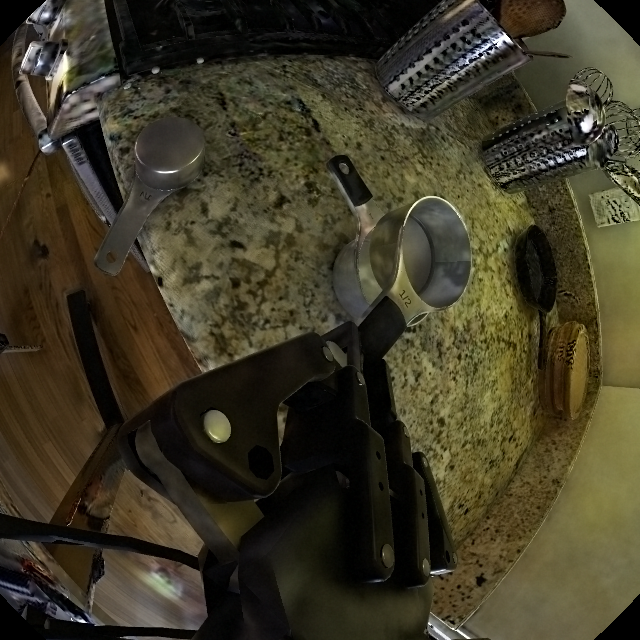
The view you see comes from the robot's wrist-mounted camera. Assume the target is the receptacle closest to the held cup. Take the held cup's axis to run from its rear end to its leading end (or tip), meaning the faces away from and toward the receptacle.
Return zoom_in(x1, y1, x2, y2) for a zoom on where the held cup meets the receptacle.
zoom_in(260, 150, 500, 390)
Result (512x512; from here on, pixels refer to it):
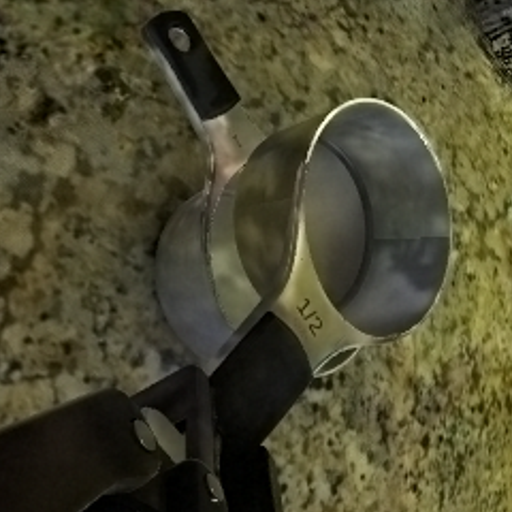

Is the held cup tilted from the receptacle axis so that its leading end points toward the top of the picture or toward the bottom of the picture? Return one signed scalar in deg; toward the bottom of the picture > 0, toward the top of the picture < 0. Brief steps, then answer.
Leading end at (306, 225)
30 mm back along its center line: (375, 219)
If it were straight, that would be at (373, 205)
The difference has a component of 14.2 px toward the bottom of the picture
At about 3.4 px/mm, that's 14.2 / 3.4 = 4.2 mm
Its rear end leans asin(4.2 / 30) = 8° that way, so its leading end points toward the top of the picture
Final answer: -8

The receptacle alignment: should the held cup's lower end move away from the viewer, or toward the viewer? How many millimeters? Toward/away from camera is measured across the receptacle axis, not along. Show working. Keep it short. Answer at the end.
Leading end at (306, 225), receptacle at (303, 261)
Gap along the axis ≈ 21.0 mm
Pushed straight in, it lands at (267, 237)
Its miss has a component of 28.5 px toward the viewer
Scale that way ≈ 2.01 px/mm
Offset = 28.5 / 2.01 = 14.2 mm
Final answer: Away, 14.2 mm

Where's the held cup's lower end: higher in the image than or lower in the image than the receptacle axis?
Higher

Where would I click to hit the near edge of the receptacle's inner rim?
(215, 287)

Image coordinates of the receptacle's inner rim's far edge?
(372, 241)

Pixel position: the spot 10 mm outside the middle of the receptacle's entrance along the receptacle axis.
(322, 257)
